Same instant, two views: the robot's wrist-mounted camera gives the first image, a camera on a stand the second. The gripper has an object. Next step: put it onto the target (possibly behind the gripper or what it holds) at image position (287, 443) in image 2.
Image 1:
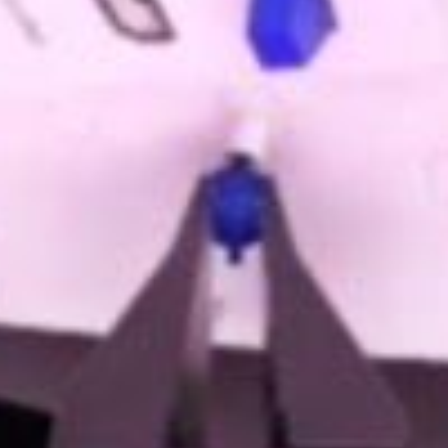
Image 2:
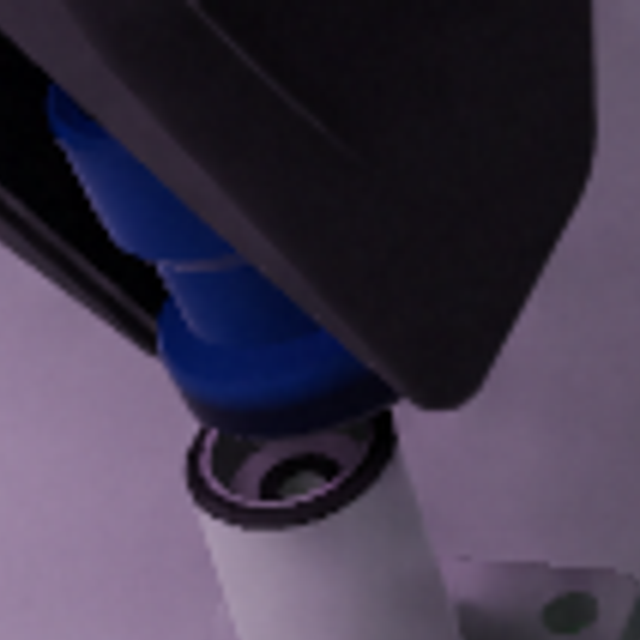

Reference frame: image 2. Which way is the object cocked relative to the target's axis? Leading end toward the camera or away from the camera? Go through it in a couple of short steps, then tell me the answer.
Leading end at [347, 332]
10 mm back along its center line: [242, 133]
If it were straight, that would be at [286, 142]
The difference has a component of 27.6 px away from the camera
At about 16.85 px/mm, that's 27.6 / 16.85 = 1.6 mm
Its rear end leans asin(1.6 / 10) = 9° that way, so its leading end points toward the camera
Answer: toward
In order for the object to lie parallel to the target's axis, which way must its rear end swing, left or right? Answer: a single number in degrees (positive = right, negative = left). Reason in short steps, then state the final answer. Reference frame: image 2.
Leading end at [347, 332]
10 mm back along its center line: [242, 133]
If it were straight, that would be at [286, 142]
The difference has a component of 39.5 px left
At about 26.32 px/mm, that's 39.5 / 26.32 = 1.5 mm
Its rear end leans asin(1.5 / 10) = 9° that way, so its leading end points right
Answer: 9
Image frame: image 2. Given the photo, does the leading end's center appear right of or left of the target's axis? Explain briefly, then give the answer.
Leading end at [347, 332], target at [287, 443]
Gap along the axis ≈ 2.5 mm
Pushed straight on, it lands at [362, 379]
Its miss has a component of 91.1 px right
Scale that way ≈ 25.89 px/mm
Offset = 91.1 / 25.89 = 3.5 mm
Answer: right
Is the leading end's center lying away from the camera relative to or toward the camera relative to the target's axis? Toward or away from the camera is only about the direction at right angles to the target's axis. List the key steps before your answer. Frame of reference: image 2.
Image 2: leading end at [347, 332], target at [287, 443]
Image 1: leading end at [236, 181], target at [241, 163]
Let g be the gap along the axis, d the offset away from image 2's camera, and s the offset to the right in image 2
s ≈ 3.5 mm
In image 2 it looks 3.3 mm out along the axis: 0.75 g + 0.66 d = 3.3
In image 1 it looks 0.3 mm across the axis (right is positive): 0.88 d - 0.47 s = 0.3
Solving: g = 2.5 mm, d = 2.2 mm
Answer: away
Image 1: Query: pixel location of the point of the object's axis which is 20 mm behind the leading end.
[234, 256]
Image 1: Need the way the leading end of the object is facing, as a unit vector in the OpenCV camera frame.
[-0.01, -0.84, 0.54]
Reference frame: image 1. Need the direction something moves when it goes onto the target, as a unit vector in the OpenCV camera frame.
[0.21, -0.83, 0.52]
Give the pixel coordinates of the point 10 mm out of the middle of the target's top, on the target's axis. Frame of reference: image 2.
[225, 255]
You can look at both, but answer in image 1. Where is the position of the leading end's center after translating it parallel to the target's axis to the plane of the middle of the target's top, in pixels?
[239, 173]
